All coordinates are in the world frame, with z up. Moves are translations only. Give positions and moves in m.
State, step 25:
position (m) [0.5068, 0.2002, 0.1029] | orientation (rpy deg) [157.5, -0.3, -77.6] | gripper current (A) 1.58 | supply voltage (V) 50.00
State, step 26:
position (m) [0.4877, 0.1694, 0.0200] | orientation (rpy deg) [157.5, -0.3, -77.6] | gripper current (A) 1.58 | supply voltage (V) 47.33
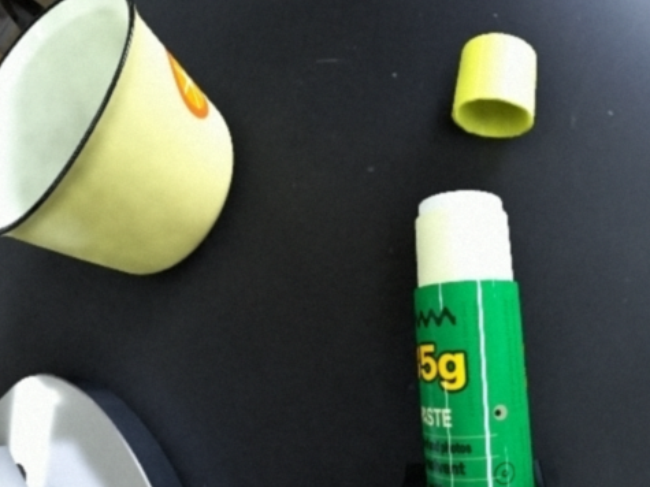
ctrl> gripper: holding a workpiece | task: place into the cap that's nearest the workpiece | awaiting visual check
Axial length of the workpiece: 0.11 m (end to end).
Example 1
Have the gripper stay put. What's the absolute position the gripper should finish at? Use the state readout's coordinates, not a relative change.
[0.4877, 0.1694, 0.0200]
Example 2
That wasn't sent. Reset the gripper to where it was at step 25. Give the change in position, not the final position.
[0.0191, 0.0308, 0.0829]
